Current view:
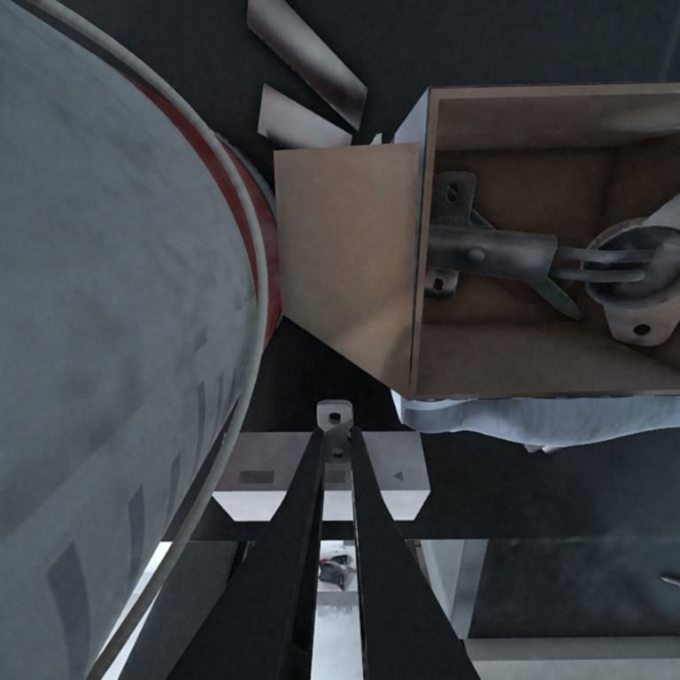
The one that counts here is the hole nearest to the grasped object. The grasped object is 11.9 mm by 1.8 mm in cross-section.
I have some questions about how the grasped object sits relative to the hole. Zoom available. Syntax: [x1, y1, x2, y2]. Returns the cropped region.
[260, 390, 390, 520]
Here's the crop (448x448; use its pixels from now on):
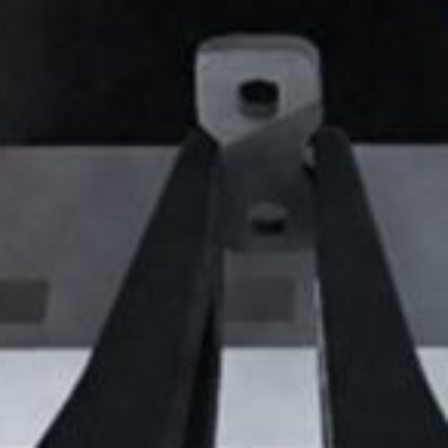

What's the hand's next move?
Tilt the grasped object's rear end 4° toward the camera, pivoting on its leading end. Shift the grasped object 4.7 mm left and 3.1 mm away from the camera. Then push it straight in.
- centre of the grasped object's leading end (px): x=270, y=247
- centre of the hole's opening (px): x=234, y=299
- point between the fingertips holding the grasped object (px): x=268, y=155
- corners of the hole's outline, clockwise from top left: x=175, y=278, x=294, y=277, x=295, y=321, x=172, y=322
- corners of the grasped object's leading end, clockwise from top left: x=224, y=240, x=315, y=240, x=315, y=255, x=224, y=255
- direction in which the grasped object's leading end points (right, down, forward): [0.03, 0.74, 0.68]
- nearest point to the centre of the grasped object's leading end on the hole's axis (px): x=227, y=224
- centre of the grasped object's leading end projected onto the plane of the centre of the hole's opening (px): x=271, y=321
